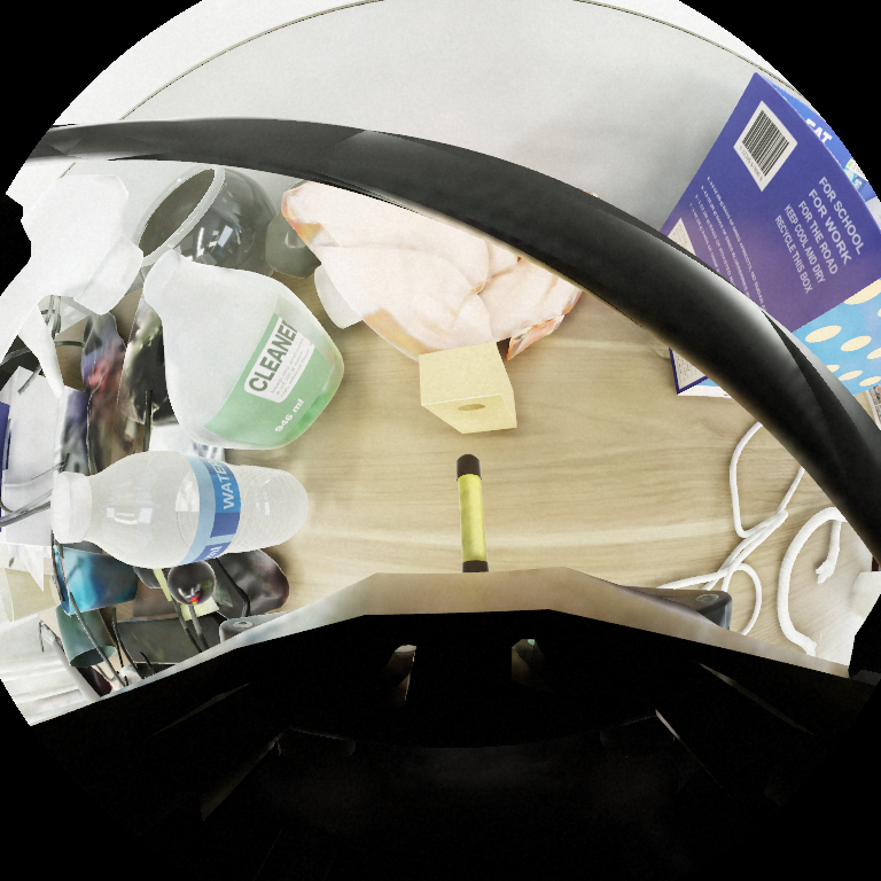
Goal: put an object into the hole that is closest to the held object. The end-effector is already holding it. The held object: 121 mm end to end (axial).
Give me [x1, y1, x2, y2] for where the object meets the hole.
[350, 360, 560, 570]
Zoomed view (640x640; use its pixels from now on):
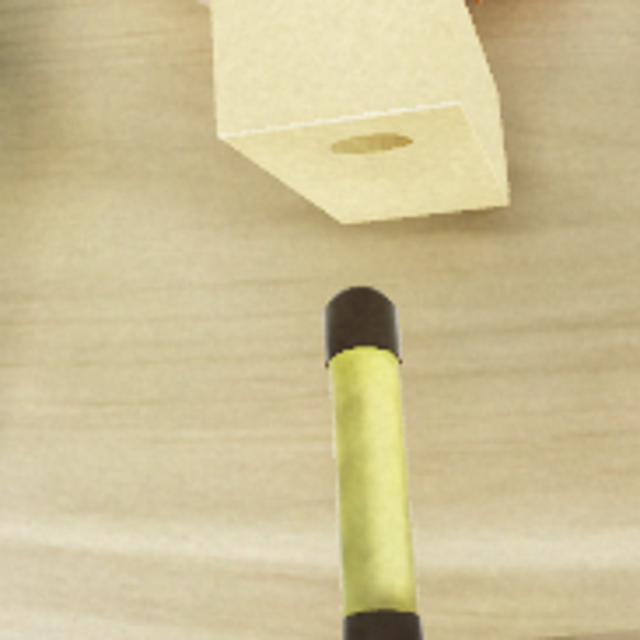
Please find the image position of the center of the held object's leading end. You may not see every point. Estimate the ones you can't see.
(357, 296)
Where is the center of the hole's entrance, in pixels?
(369, 144)
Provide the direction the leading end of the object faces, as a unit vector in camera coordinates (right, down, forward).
[0.02, -0.83, 0.56]
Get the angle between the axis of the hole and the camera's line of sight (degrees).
75
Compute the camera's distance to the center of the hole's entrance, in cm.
19.4 cm
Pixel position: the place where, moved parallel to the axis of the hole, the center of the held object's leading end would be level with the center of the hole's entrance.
(347, 149)
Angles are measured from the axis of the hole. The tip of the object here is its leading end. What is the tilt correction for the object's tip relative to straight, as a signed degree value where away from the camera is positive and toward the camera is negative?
-24°
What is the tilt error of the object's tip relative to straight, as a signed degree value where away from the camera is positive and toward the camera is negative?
+24°
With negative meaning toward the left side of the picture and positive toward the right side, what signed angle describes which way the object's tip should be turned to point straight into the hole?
-2°
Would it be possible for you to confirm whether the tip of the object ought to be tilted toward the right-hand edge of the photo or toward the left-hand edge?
It ought to be tilted toward the left-hand edge.
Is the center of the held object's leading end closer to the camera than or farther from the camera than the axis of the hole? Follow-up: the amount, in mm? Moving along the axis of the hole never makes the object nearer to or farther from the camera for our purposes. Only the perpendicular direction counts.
Hard to tell from this view: somewhere between 6.0 mm closer and 5.0 mm farther. A closer look or another angle would help.
